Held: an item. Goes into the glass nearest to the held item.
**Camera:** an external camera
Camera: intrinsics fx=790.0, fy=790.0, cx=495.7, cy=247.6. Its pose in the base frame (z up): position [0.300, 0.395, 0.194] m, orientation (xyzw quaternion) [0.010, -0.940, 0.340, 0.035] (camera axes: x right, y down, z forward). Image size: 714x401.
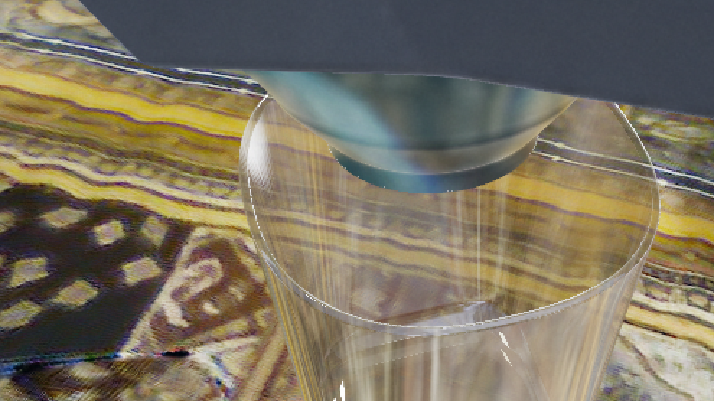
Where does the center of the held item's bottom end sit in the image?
[433, 128]
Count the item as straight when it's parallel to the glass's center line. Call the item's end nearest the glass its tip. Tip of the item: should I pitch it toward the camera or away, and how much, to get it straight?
Away, 7°
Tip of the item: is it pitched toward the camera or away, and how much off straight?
Toward, 7°
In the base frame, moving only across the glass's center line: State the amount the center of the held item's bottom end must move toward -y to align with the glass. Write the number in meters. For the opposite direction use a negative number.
0.0015
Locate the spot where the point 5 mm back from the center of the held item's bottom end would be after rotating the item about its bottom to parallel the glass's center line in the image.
[434, 103]
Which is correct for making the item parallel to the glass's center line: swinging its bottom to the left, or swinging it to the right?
Left
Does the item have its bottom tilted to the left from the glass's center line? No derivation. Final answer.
No
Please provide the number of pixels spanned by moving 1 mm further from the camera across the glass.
4.2
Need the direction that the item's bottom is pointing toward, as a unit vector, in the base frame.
[-0.06, 0.13, -0.99]
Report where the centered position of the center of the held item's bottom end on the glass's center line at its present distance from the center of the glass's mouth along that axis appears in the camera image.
[451, 123]
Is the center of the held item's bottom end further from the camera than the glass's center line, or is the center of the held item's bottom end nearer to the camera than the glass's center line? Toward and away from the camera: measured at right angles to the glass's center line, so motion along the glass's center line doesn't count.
Nearer
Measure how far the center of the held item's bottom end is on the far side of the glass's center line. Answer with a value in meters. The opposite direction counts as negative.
-0.0014
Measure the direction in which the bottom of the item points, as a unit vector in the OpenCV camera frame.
[-0.01, 0.73, 0.68]
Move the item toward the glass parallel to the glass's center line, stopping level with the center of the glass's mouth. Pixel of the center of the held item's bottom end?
[433, 164]
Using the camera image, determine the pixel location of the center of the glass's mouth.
[450, 158]
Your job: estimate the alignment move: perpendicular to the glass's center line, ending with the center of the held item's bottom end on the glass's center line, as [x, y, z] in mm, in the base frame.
[-2.7, -1.5, 0.0]
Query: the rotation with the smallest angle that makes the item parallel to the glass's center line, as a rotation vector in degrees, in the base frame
[-7, -4, 0]
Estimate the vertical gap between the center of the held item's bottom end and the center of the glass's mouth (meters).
0.0078 m
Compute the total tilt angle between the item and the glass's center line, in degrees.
8 deg
